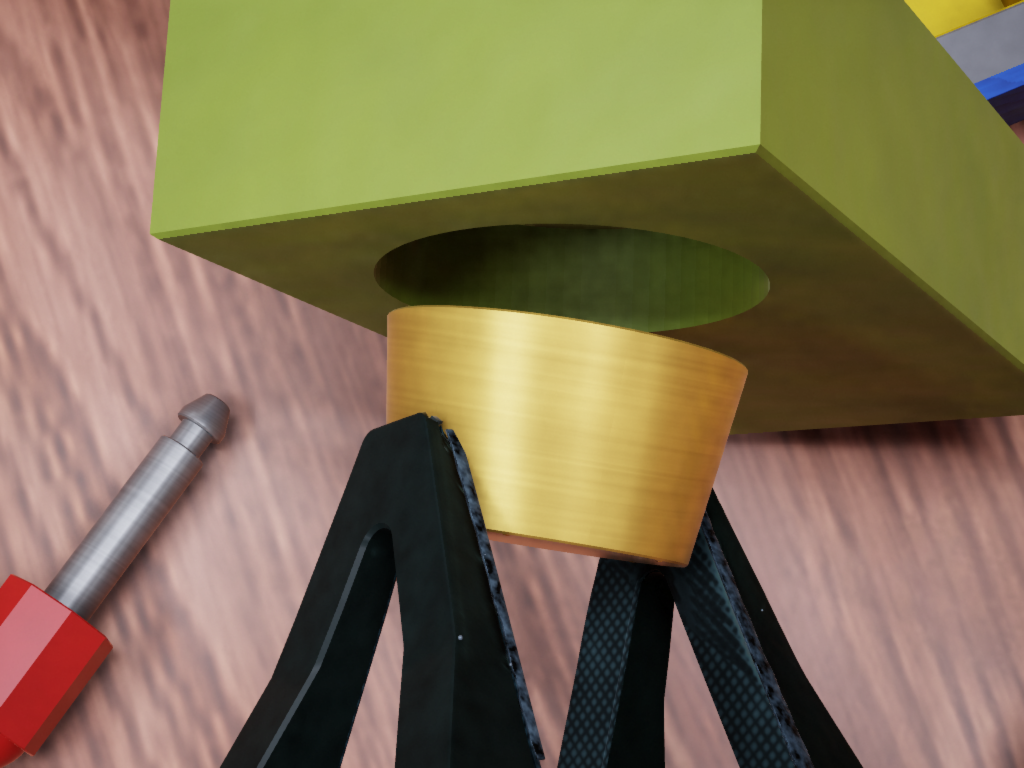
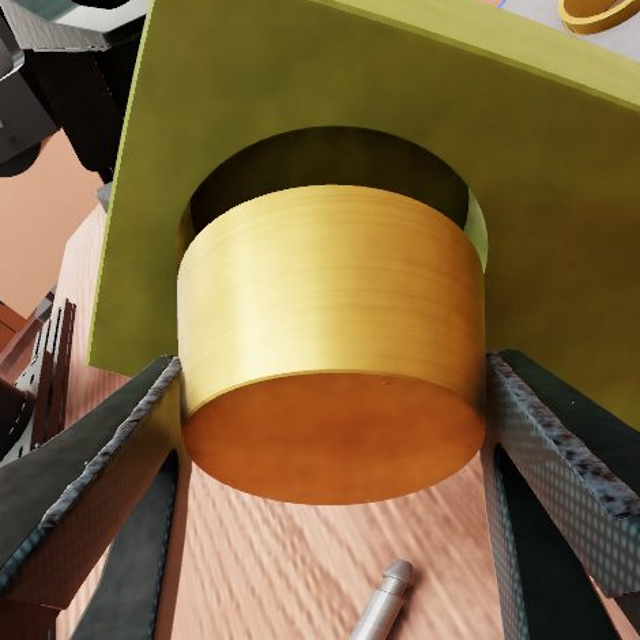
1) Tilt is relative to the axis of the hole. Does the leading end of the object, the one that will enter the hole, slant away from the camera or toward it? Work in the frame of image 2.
toward
